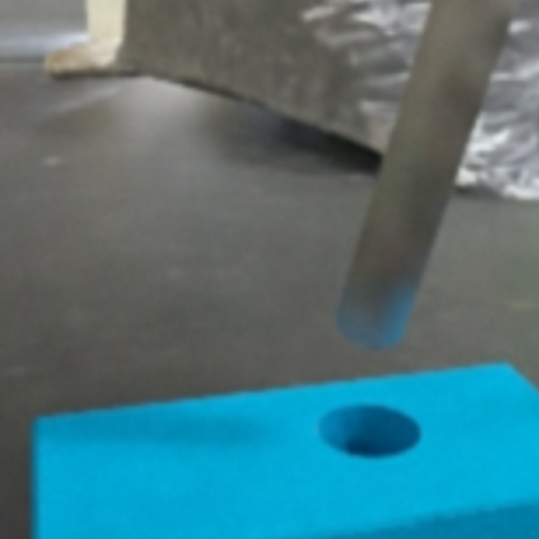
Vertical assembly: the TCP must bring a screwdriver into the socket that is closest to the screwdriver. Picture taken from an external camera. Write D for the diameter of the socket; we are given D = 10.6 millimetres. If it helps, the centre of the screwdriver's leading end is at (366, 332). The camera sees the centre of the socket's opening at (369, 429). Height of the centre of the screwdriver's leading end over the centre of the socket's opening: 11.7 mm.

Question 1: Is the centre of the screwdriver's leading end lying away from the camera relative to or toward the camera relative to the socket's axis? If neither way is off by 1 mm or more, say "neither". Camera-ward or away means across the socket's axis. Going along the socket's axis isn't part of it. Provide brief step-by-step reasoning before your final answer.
Lower end at (366, 332), socket at (369, 429)
Gap along the axis ≈ 11.7 mm
Pushed straight in, it lands at (360, 440)
Its miss has a component of 11.7 px toward the camera
Scale that way ≈ 5.11 px/mm
Offset = 11.7 / 5.11 = 2.3 mm
Answer: toward
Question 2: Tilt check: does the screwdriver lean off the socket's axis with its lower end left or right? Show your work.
Lower end at (366, 332)
20 mm back along its center line: (431, 133)
If it were straight, that would be at (377, 121)
The difference has a component of 54.3 px right
At about 11.72 px/mm, that's 54.3 / 11.72 = 4.6 mm
Its back end leans asin(4.6 / 20) = 13° that way, so its lower end points left
Answer: left
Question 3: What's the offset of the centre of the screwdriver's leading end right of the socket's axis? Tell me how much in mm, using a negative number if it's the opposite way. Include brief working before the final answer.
Lower end at (366, 332), socket at (369, 429)
Gap along the axis ≈ 11.7 mm
Pushed straight in, it lands at (360, 440)
Its miss has a component of 8.1 px left
Scale that way ≈ 9.94 px/mm
Offset = 8.1 / 9.94 = 0.8 mm
Answer: -0.8
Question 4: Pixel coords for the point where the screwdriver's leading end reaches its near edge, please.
(364, 349)
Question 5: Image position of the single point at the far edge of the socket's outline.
(370, 404)
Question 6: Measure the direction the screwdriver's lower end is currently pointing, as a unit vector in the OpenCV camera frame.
[-0.26, 0.86, 0.43]
